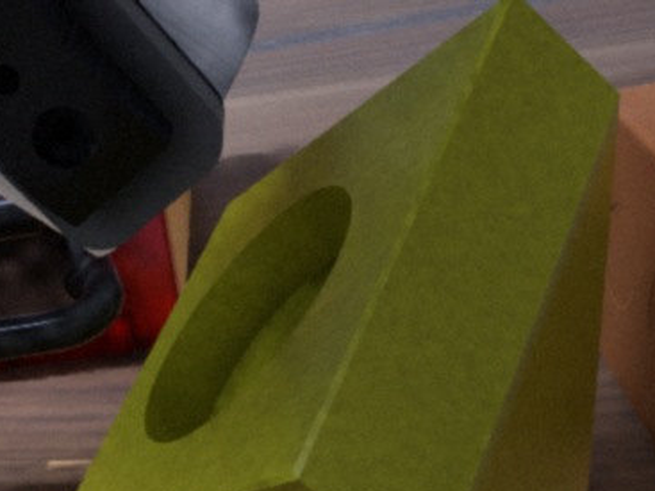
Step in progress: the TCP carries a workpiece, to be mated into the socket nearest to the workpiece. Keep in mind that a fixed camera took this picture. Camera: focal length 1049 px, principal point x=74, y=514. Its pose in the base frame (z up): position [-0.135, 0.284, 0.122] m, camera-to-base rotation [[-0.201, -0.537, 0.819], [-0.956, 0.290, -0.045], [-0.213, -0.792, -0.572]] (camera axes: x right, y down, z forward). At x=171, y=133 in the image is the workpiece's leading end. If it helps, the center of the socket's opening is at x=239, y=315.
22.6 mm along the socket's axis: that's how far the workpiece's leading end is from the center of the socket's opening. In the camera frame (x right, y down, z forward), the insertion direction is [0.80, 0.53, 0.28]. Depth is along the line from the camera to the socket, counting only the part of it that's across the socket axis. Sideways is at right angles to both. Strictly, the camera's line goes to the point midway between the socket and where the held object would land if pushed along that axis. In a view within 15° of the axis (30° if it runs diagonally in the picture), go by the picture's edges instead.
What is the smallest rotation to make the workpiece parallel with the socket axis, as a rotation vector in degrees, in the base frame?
[4, 0, -2]
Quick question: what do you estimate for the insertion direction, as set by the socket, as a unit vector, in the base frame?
[-0.21, -0.63, -0.75]
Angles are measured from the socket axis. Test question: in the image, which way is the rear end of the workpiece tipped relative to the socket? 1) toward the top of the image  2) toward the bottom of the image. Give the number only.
2
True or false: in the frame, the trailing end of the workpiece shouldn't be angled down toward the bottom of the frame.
True
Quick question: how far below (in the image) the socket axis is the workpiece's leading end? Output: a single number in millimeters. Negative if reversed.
-13.1
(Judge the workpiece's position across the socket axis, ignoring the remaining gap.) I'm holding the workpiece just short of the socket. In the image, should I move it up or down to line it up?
down
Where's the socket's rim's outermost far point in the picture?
x=211, y=285
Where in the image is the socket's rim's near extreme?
x=276, y=353
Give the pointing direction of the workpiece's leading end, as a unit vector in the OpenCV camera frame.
[0.84, 0.46, 0.28]
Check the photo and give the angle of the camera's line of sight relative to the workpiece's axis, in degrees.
80 degrees
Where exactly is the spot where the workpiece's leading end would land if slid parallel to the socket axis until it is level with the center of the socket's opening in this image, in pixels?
x=300, y=237
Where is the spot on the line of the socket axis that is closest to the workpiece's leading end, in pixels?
x=111, y=216
